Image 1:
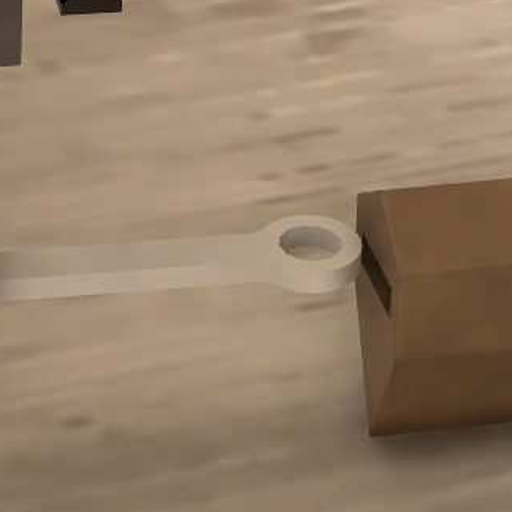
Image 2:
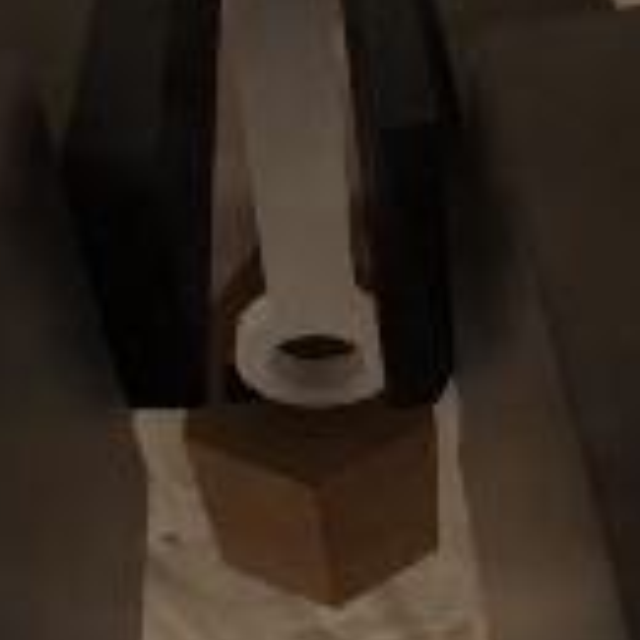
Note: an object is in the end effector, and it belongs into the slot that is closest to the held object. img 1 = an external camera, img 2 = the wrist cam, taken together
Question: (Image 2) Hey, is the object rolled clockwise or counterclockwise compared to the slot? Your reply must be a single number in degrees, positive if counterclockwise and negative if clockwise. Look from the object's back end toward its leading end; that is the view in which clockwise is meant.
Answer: -4
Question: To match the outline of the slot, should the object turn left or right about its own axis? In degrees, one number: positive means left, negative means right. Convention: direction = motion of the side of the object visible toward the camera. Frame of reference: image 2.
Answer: -4
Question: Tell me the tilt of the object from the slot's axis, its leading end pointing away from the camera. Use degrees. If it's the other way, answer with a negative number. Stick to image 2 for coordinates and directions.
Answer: 1
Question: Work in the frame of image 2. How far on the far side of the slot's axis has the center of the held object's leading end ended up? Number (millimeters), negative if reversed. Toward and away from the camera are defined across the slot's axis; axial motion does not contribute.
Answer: -3.6
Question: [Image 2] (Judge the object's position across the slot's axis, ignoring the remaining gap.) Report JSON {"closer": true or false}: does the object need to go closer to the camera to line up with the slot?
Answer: {"closer": false}
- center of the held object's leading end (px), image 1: (359, 249)
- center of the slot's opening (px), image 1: (376, 275)
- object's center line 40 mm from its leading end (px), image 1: (84, 270)
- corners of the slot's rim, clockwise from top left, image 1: (362, 232), (391, 288), (390, 319), (361, 262)
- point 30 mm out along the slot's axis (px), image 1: (171, 295)
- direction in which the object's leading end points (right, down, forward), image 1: [0.98, -0.07, 0.21]
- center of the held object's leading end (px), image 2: (322, 391)
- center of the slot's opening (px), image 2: (305, 377)
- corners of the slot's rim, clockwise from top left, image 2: (223, 363), (385, 351), (390, 389), (223, 402)
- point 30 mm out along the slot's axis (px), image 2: (274, 170)
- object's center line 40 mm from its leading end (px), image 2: (289, 90)
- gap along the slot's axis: 2.1 mm
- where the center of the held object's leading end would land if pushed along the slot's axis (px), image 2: (324, 403)
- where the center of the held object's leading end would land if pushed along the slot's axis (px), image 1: (374, 248)
